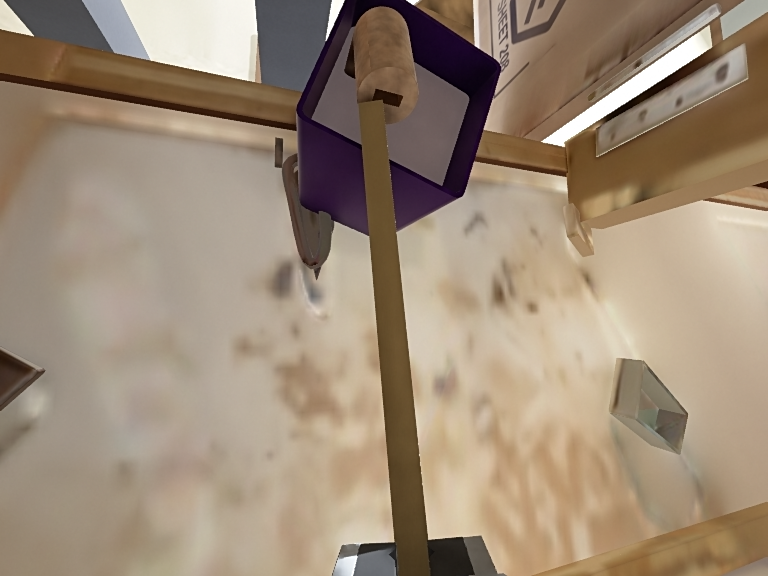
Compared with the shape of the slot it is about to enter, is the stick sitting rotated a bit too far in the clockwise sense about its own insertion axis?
No
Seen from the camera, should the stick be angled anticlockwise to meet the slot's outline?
No
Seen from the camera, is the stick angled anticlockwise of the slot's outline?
Yes
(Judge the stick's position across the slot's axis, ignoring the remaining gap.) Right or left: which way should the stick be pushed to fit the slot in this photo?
It should be pushed to the right.
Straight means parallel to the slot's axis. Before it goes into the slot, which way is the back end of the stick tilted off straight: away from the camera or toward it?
The back end is tilted 10° away from the camera.
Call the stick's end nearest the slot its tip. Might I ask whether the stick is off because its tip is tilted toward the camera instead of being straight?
Yes
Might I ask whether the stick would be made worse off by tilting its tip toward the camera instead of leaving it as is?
Yes
